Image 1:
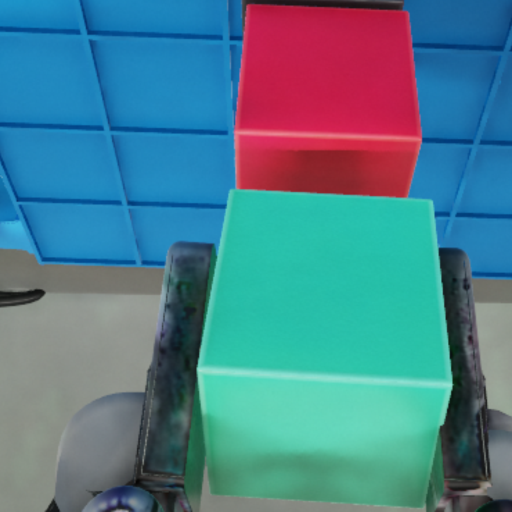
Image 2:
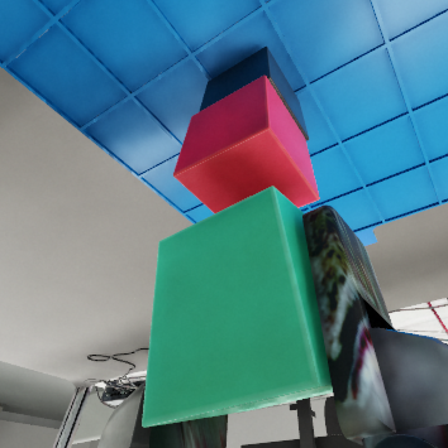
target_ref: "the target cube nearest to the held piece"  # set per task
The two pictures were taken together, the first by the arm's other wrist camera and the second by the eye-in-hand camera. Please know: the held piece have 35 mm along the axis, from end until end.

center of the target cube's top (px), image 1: (323, 189)
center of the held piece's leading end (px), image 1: (327, 260)
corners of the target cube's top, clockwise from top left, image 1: (233, 131), (424, 139), (398, 238), (236, 232)
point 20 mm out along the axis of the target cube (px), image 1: (322, 281)
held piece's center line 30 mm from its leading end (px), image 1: (321, 414)
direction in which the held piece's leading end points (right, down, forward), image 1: [0.05, -0.59, 0.81]
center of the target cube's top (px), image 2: (249, 188)
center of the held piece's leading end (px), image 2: (250, 237)
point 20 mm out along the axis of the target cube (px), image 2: (248, 242)
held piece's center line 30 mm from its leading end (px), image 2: (269, 371)
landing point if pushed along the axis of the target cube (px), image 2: (250, 192)
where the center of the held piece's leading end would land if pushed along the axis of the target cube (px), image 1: (327, 183)

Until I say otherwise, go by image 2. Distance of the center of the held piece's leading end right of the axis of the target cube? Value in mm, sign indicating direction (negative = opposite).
0.5

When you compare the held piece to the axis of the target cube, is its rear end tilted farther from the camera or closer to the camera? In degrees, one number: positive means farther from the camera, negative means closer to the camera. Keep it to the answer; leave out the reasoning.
8.1

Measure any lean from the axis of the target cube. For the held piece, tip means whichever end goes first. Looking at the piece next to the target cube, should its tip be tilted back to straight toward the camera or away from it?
Its tip should be tilted back away from the camera.

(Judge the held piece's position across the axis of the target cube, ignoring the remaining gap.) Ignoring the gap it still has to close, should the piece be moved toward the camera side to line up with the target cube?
Yes

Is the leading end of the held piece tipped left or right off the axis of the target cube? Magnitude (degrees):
left, 8.2°

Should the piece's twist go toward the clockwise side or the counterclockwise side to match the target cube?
clockwise

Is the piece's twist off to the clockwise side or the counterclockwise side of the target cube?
counterclockwise

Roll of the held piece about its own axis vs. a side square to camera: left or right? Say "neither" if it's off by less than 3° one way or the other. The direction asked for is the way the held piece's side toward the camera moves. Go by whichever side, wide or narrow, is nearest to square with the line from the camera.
left
